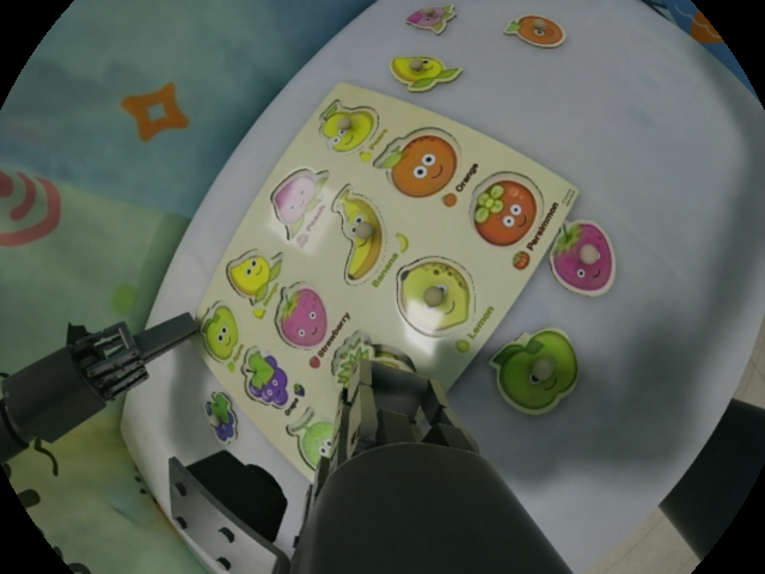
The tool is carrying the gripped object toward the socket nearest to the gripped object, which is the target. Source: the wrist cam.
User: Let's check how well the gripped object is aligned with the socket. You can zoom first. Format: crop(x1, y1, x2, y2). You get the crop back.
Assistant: crop(310, 270, 500, 460)
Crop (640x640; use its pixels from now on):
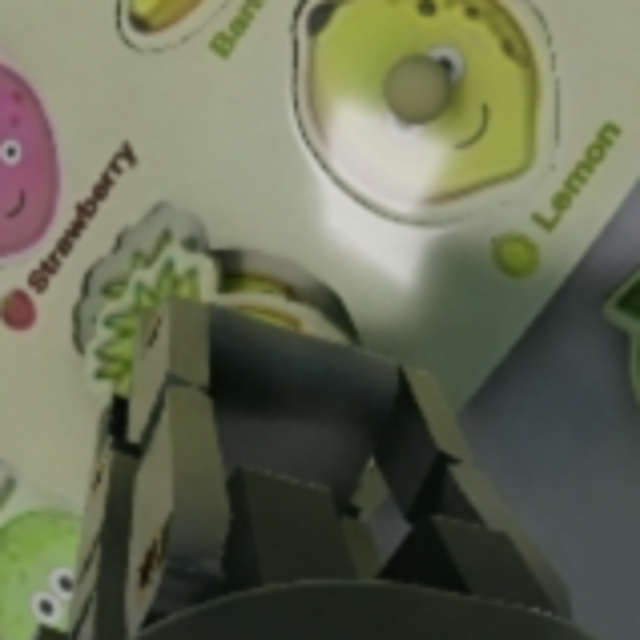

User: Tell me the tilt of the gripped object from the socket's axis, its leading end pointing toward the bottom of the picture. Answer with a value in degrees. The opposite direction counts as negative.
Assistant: +2

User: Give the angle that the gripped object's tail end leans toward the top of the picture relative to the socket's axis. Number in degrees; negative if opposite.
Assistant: +2

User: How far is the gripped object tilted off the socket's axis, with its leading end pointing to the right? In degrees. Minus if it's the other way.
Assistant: +5

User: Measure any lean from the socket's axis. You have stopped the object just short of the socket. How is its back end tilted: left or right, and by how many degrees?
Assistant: Left, 5°

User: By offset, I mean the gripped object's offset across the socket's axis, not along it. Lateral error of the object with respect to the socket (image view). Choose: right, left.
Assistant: Right

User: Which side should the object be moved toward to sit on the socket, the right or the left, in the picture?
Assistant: left

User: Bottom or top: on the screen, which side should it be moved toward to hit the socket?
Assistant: top

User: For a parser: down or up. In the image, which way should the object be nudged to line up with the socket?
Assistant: up
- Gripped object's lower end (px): (229, 394)
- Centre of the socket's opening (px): (213, 352)
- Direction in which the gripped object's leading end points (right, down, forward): [0.40, 0.12, 0.91]
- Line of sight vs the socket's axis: 24 degrees
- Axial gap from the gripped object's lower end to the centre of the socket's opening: 5.4 mm
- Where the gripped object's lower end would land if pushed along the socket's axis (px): (238, 388)
